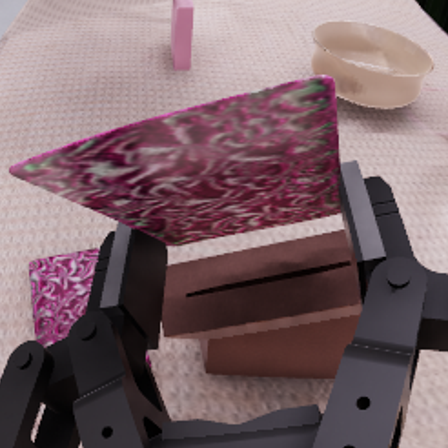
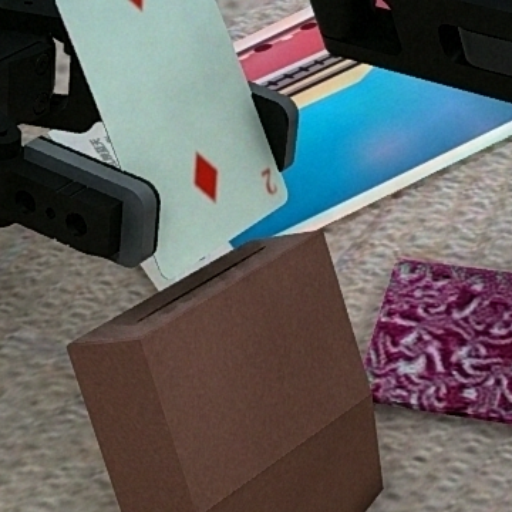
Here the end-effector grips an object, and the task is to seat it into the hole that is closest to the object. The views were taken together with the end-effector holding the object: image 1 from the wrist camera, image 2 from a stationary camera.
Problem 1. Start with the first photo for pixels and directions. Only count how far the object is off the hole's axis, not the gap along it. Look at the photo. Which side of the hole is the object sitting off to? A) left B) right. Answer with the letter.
A
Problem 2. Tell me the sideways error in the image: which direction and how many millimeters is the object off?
Left, 0.9 mm
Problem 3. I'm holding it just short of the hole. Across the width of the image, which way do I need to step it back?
To the right.
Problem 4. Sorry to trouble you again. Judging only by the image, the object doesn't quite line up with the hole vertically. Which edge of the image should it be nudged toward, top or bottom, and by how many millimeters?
Bottom, 14.6 mm
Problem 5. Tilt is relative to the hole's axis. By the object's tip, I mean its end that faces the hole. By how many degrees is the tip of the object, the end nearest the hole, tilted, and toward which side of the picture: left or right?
3° to the left
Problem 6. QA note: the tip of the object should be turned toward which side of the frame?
Right
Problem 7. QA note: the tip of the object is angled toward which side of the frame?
Left
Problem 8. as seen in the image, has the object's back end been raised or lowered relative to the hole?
it's been lowered.
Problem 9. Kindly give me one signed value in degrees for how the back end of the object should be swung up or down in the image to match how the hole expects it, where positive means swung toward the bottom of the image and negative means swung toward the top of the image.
-2°
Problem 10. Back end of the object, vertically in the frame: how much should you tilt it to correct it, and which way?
2°, up
